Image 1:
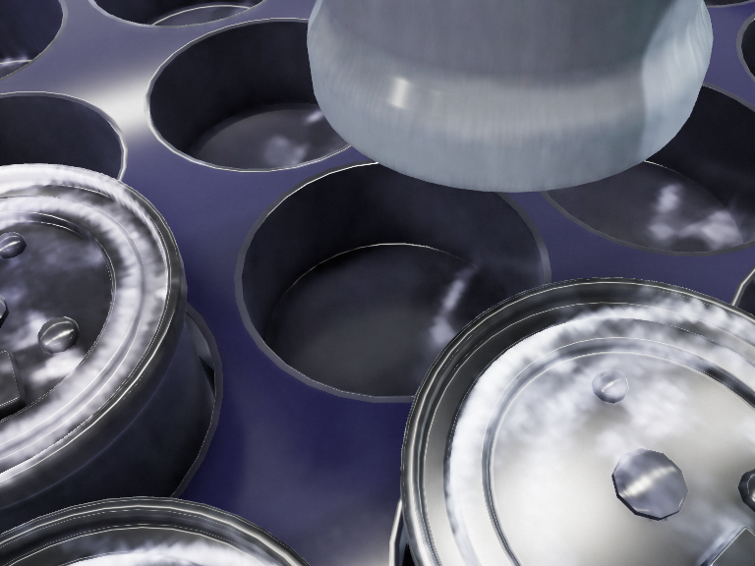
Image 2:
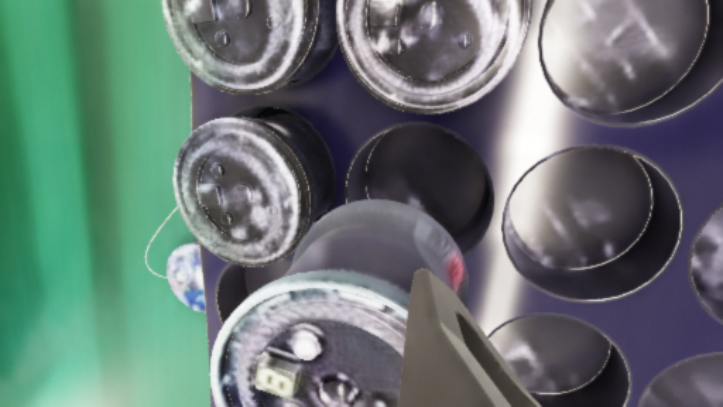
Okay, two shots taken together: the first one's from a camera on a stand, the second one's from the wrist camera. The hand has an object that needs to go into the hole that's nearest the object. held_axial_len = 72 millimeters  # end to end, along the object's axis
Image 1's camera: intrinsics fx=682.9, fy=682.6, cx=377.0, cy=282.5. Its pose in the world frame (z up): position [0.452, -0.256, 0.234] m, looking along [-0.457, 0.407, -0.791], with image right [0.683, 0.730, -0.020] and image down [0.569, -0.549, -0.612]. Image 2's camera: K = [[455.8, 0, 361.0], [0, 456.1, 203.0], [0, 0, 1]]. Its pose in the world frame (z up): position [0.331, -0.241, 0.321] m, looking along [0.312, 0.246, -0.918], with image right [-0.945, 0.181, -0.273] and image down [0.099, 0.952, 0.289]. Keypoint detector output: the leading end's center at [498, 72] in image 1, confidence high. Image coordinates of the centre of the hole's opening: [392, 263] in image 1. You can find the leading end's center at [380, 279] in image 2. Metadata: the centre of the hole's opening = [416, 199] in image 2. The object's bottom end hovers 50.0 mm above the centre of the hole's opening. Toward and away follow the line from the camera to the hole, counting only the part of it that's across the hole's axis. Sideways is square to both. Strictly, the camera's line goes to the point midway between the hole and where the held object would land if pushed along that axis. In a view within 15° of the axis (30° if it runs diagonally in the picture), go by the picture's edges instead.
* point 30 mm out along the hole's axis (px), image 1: [392, 172]
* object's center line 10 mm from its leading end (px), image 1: [502, 22]
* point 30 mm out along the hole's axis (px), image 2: [404, 219]
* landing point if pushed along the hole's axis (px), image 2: [403, 236]
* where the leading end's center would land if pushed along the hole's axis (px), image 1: [473, 244]
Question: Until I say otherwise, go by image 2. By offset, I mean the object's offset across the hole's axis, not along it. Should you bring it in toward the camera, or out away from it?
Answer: In toward the camera
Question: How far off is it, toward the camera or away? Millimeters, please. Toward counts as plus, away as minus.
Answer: -21 mm
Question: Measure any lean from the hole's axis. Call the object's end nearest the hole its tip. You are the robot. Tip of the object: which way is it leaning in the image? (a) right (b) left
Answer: b
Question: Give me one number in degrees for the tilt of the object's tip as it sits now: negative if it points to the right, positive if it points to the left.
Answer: +4°
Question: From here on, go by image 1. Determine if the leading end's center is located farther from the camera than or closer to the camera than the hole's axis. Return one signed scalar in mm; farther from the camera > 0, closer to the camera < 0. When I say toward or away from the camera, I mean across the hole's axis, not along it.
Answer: 8
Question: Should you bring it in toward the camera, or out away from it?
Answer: In toward the camera
